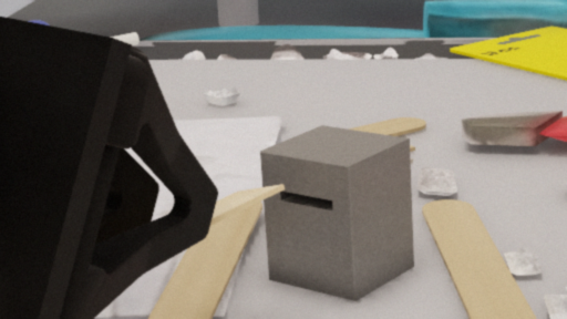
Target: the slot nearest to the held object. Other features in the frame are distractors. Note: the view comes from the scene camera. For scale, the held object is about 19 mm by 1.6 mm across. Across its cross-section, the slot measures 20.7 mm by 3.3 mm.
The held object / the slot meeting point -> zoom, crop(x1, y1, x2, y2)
crop(150, 30, 360, 240)
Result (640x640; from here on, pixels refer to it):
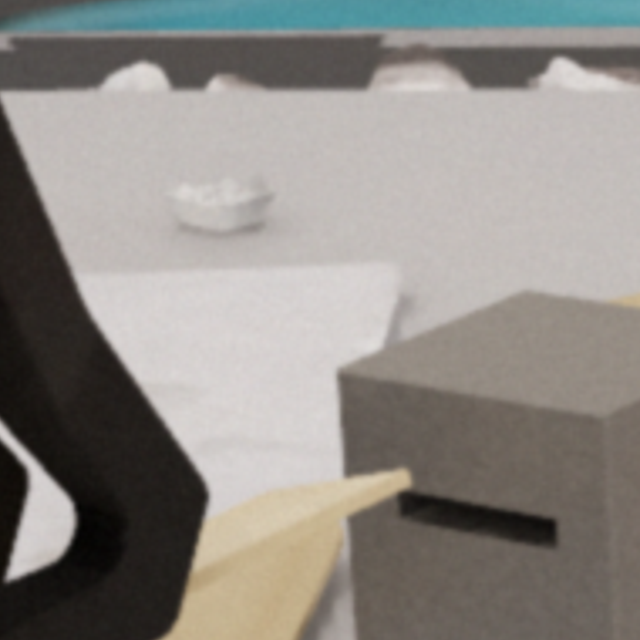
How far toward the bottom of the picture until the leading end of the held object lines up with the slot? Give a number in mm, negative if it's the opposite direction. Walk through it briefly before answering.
Leading end at (338, 487), slot at (476, 519)
Gap along the axis ≈ 23.3 mm
Pushed straight in, it lands at (482, 423)
Its miss has a component of 84.7 px toward the top of the picture
Scale that way ≈ 9.7 px/mm
Offset = 84.7 / 9.7 = 8.7 mm
Answer: 8.7
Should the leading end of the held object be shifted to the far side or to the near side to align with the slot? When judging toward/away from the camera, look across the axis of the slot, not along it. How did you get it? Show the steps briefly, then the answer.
Leading end at (338, 487), slot at (476, 519)
Gap along the axis ≈ 23.3 mm
Pushed straight in, it lands at (482, 423)
Its miss has a component of 45.7 px to the near side
Scale that way ≈ 7.21 px/mm
Offset = 45.7 / 7.21 = 6.3 mm
Answer: far side
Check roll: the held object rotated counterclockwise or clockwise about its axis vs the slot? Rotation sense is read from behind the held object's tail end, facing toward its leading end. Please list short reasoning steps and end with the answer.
Across its leading end, its midline runs from (336, 480) to (341, 495)
Matched to the slot, that would run from (338, 480) to (339, 495)
So it's rolled about 16° counterclockwise
Answer: counterclockwise
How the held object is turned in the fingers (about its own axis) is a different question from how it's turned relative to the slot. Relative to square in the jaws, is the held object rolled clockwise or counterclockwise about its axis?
counterclockwise
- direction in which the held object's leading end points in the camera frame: [0.62, -0.29, 0.73]
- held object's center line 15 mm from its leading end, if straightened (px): (239, 532)
